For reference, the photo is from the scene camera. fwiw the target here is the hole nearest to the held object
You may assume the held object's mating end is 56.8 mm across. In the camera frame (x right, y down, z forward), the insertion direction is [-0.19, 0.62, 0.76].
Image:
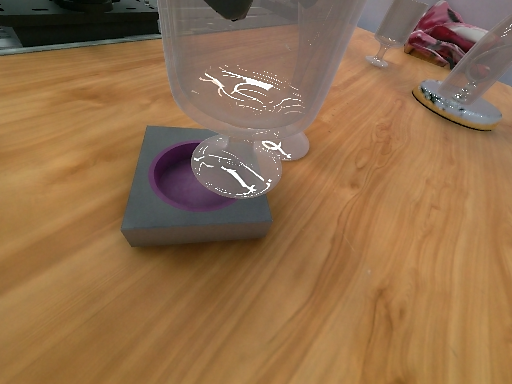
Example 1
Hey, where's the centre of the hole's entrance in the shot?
(202, 170)
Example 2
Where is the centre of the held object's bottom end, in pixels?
(237, 164)
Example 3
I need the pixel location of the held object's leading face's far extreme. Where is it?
(237, 138)
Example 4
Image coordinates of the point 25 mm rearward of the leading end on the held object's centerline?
(242, 131)
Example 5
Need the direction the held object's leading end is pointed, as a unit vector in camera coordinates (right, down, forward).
[-0.17, 0.63, 0.76]
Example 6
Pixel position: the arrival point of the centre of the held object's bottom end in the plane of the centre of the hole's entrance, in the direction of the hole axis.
(235, 180)
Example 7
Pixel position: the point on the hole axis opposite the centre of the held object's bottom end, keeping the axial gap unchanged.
(201, 154)
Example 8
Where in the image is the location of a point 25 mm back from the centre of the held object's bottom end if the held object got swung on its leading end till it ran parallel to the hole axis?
(243, 131)
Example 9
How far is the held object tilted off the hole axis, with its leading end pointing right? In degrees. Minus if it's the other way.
1.1
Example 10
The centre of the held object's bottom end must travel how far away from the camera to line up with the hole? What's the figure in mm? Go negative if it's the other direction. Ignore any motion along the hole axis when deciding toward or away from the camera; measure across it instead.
6.3
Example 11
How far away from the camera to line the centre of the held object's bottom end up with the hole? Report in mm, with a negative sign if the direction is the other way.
6.3
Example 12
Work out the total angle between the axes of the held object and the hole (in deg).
1.3
